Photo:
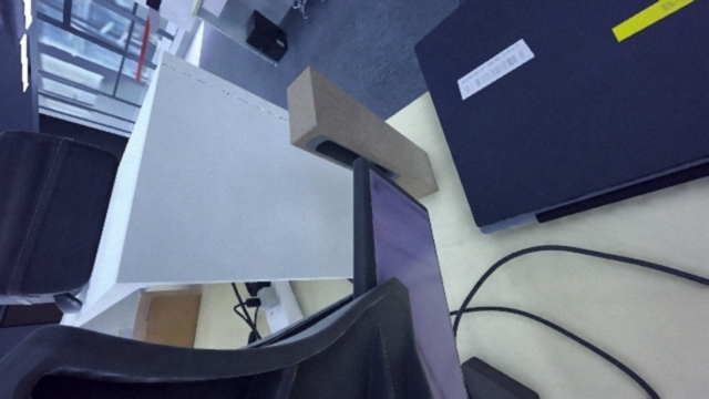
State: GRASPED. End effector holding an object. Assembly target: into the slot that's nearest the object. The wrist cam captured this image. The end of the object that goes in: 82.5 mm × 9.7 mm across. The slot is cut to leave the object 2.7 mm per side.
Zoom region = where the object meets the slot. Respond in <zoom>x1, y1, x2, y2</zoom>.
<zoom>260, 70, 540, 350</zoom>
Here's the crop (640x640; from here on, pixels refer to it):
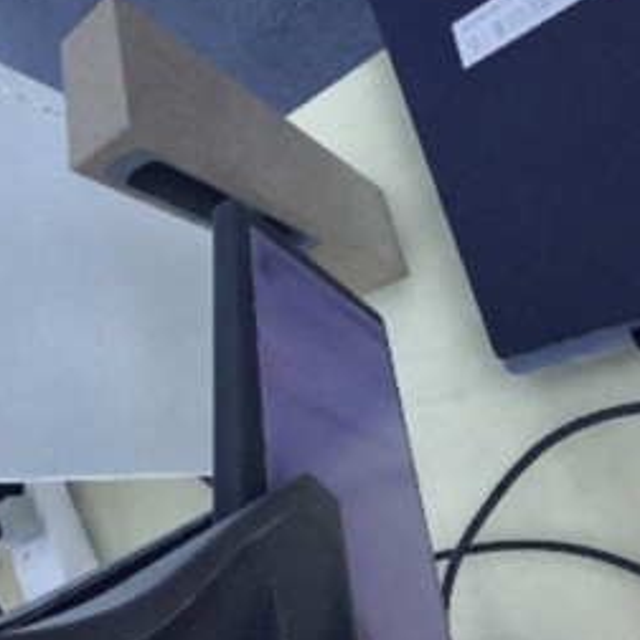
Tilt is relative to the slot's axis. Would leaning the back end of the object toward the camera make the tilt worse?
Yes
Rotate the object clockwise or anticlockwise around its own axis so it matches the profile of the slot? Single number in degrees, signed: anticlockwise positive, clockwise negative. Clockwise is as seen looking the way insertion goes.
0
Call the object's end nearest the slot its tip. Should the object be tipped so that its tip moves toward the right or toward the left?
Its tip should move toward the left.
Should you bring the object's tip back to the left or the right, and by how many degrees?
The left, 6°
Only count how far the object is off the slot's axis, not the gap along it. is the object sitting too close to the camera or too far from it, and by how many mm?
too close to the camera, 9.0 mm
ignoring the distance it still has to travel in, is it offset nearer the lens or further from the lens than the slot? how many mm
nearer the lens, 9.0 mm
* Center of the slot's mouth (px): (229, 213)
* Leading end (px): (307, 265)
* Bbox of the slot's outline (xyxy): [131, 161, 306, 251]
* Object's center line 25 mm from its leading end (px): (315, 330)
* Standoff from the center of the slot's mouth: 30.6 mm
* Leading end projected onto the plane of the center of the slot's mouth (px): (287, 186)
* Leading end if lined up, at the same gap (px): (244, 290)
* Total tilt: 16 deg
